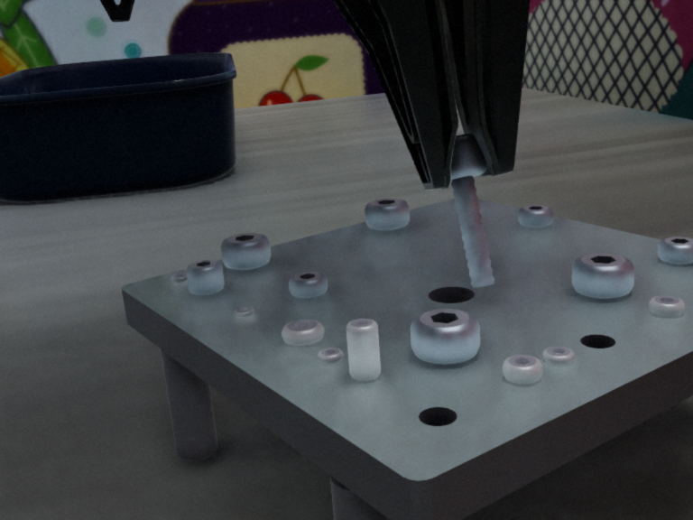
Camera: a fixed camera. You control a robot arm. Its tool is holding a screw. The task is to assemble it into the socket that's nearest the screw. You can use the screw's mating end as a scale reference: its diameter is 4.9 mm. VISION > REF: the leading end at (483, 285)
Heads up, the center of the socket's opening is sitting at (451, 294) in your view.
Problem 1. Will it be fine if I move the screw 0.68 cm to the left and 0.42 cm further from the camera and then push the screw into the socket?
No. Swing the screw's top 10° to the right and 17° nearer to the camera, pivoting on its leading end. Then make that move, and guide it straight in.
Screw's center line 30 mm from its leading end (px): (455, 145)
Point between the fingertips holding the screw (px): (460, 171)
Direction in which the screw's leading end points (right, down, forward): [0.19, 0.98, -0.01]
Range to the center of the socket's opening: 18.0 cm
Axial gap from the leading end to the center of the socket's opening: 0.35 cm
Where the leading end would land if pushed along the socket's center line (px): (483, 301)
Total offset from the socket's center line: 0.80 cm
